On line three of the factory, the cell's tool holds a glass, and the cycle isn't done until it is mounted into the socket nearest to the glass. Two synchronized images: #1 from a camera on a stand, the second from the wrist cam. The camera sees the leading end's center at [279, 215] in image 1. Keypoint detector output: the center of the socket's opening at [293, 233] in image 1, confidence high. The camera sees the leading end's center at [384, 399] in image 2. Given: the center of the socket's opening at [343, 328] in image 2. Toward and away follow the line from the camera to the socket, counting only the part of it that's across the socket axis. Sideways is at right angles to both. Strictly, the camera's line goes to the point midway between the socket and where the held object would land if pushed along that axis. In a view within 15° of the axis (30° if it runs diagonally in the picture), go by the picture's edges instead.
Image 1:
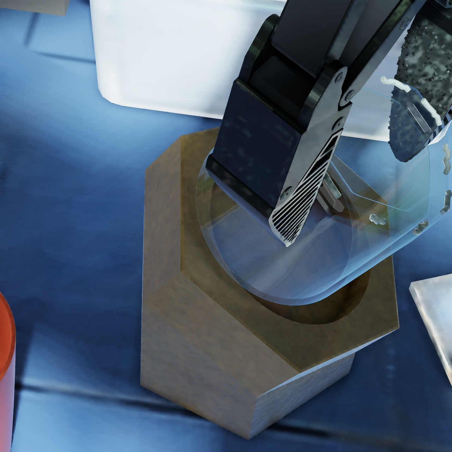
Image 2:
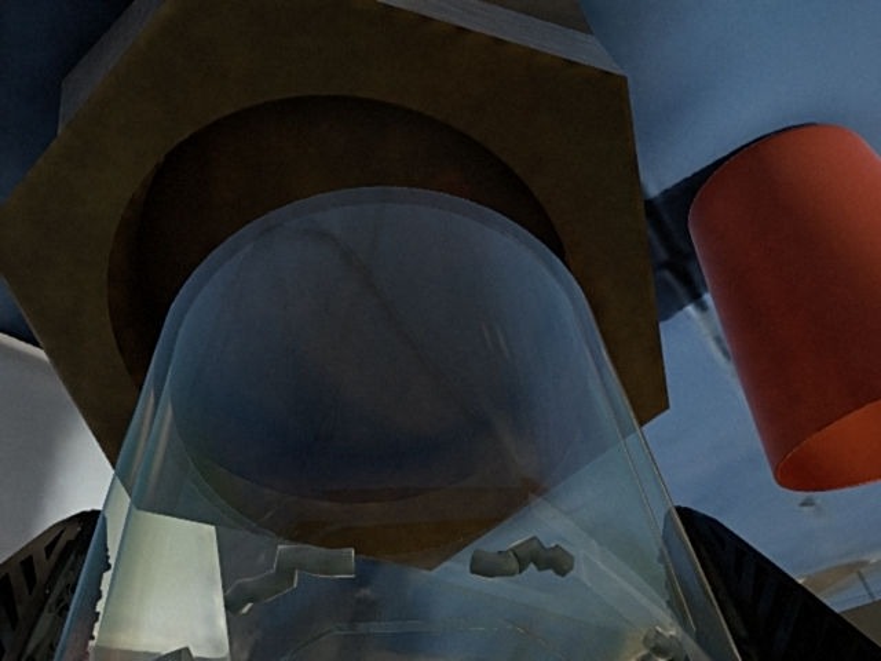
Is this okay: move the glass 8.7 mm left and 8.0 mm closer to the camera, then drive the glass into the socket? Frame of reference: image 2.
Not yet. Tilt the glass's tail end 6° left and 3° farther from the camera, pivoting on its leading end. Then make that move, and guide it straight in.
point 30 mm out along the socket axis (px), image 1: [338, 200]
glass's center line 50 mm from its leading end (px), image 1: [351, 166]
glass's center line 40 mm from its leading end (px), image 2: [395, 579]
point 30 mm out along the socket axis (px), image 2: [318, 440]
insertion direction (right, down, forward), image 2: [0.01, -0.51, 0.86]
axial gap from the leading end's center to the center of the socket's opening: 7.1 mm
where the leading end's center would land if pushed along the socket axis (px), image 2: [387, 375]
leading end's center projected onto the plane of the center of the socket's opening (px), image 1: [268, 222]
